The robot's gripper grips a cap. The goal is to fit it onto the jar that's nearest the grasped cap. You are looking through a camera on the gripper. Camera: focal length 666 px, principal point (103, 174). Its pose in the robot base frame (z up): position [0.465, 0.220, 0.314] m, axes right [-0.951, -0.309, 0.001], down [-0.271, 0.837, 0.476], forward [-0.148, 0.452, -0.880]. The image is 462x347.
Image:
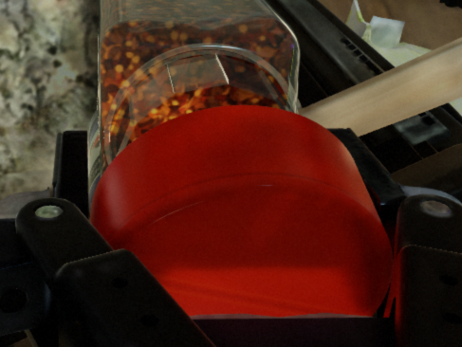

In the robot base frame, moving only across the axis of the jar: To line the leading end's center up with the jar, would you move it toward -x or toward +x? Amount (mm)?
-x, 3.6 mm

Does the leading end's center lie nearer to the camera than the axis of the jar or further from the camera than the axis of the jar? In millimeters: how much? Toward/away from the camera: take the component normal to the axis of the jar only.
nearer, 5.6 mm

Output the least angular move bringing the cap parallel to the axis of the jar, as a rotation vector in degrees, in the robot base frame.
[11, 4, 0]

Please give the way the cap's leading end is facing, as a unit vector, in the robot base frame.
[0.07, -0.19, -0.98]

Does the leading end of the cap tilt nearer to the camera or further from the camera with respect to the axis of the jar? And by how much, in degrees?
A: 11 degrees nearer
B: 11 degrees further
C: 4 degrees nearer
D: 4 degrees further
A

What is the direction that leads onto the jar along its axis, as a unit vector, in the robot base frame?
[0.00, 0.00, -1.00]

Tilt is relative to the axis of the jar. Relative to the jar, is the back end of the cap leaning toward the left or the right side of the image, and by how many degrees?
Toward the left side, 4 degrees

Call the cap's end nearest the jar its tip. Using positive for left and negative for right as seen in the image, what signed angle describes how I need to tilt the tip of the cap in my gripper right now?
4°

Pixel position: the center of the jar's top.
(211, 173)

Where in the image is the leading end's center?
(223, 215)

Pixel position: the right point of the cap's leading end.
(360, 182)

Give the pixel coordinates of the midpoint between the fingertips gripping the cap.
(198, 160)

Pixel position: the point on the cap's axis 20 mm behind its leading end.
(238, 288)

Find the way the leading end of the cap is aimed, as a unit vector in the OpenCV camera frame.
[-0.01, -0.65, 0.76]

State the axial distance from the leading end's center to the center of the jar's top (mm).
28.2 mm

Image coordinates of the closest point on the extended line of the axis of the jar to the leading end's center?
(230, 235)

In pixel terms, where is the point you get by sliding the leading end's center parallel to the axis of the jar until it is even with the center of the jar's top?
(205, 155)
